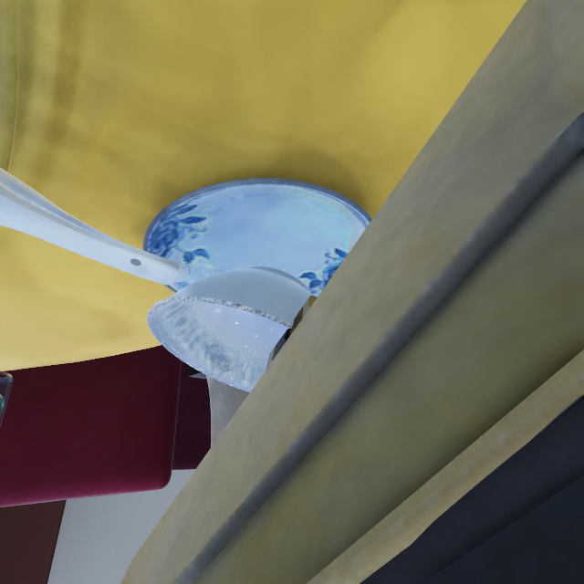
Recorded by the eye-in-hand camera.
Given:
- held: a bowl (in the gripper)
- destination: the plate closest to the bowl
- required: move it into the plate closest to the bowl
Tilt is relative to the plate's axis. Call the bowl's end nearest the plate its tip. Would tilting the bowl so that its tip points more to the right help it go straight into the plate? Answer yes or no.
no

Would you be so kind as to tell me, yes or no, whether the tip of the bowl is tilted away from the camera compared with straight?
Yes

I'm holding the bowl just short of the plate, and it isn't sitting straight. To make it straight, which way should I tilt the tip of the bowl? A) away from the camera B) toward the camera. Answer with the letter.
B

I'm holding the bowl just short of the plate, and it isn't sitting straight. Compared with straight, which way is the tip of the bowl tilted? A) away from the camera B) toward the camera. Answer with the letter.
A

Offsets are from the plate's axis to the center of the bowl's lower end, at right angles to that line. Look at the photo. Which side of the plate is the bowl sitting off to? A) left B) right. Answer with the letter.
B

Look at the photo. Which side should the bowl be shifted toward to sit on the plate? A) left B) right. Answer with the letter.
A

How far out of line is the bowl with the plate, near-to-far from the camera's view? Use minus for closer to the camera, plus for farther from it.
-20 mm
